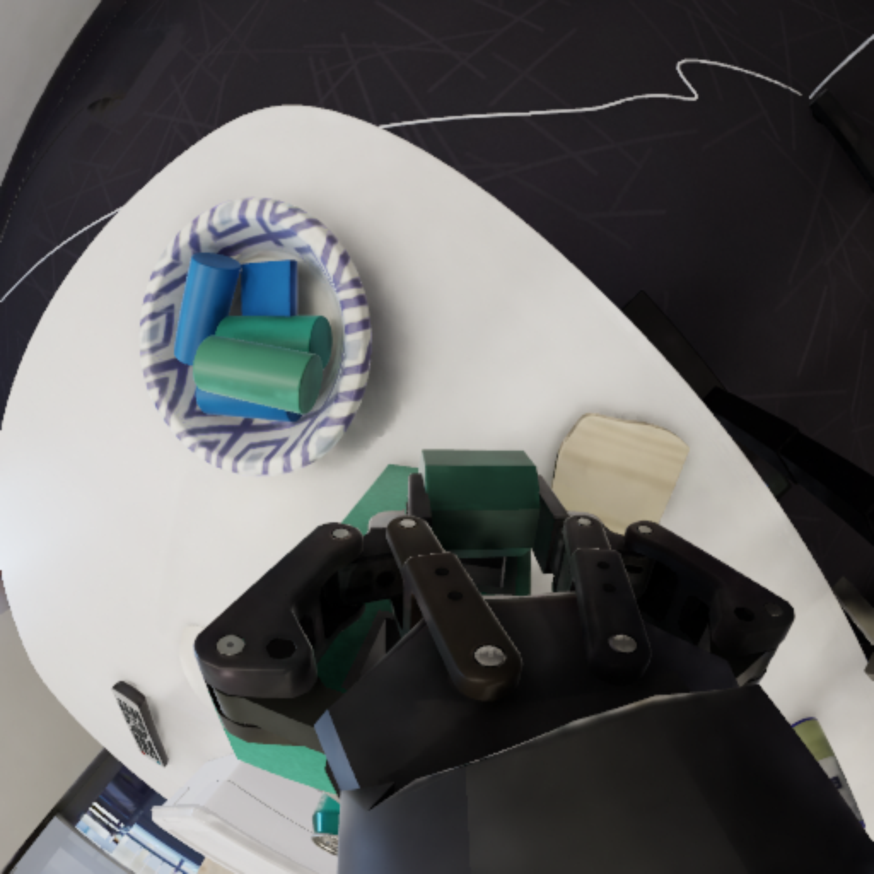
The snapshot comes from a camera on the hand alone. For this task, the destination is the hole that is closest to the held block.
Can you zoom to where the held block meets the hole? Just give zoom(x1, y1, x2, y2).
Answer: zoom(360, 350, 640, 630)
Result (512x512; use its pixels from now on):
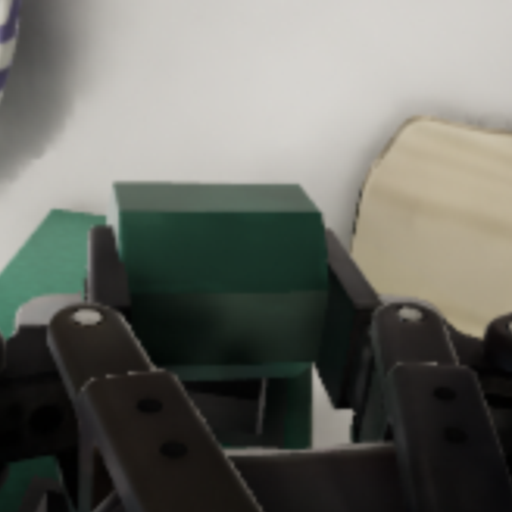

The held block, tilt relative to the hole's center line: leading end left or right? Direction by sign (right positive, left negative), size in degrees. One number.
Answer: 0.7

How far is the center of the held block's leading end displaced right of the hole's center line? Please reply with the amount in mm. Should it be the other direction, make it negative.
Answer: 6

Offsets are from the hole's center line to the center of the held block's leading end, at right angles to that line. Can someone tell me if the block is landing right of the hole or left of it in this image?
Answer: It's landing right of it.

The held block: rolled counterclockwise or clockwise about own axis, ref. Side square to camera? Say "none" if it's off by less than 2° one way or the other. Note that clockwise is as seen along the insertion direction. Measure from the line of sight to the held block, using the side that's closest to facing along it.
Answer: Counterclockwise

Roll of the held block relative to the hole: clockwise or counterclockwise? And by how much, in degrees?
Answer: Counterclockwise, 16.7°

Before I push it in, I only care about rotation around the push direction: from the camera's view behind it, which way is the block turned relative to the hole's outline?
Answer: Counterclockwise

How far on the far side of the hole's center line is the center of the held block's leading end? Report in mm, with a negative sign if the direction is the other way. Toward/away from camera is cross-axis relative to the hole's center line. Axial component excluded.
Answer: 2

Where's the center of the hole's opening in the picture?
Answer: (170, 366)

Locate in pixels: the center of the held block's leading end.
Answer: (199, 360)

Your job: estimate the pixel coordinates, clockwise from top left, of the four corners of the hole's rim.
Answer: (97, 309), (270, 334), (261, 435), (50, 401)

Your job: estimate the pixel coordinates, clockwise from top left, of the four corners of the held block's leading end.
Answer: (105, 338), (277, 335), (299, 380), (111, 386)

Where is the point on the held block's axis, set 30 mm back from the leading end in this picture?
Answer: (212, 234)

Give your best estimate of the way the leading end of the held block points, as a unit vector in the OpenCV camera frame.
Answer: [-0.05, 0.95, 0.32]

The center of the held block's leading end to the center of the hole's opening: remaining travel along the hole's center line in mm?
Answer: 1 mm

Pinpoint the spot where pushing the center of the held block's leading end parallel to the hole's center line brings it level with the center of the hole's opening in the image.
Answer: (199, 364)

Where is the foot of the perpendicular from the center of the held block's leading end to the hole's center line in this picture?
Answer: (170, 361)
